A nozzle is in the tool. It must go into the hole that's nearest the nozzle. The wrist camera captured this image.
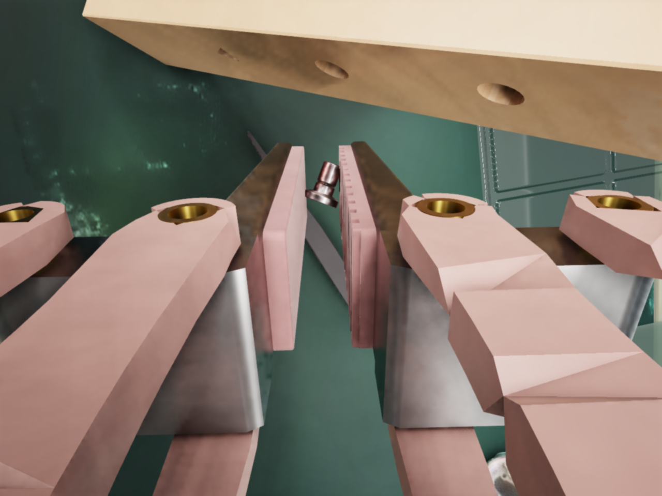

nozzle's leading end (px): [333, 164]
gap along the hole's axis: 22.5 mm
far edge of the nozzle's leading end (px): [332, 164]
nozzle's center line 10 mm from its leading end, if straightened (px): [319, 200]
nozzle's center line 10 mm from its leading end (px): [319, 201]
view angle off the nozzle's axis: 85.6 degrees
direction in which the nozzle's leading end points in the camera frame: [0.35, -0.93, -0.11]
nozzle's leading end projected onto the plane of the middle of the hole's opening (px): [366, 80]
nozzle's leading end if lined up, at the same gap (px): [300, 152]
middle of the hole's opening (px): [331, 69]

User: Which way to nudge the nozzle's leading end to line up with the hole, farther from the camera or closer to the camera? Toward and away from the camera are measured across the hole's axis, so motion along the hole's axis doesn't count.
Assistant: farther

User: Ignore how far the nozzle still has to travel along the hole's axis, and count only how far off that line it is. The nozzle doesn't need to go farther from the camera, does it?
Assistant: Yes, it does.
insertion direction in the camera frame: [0.37, -0.93, -0.08]
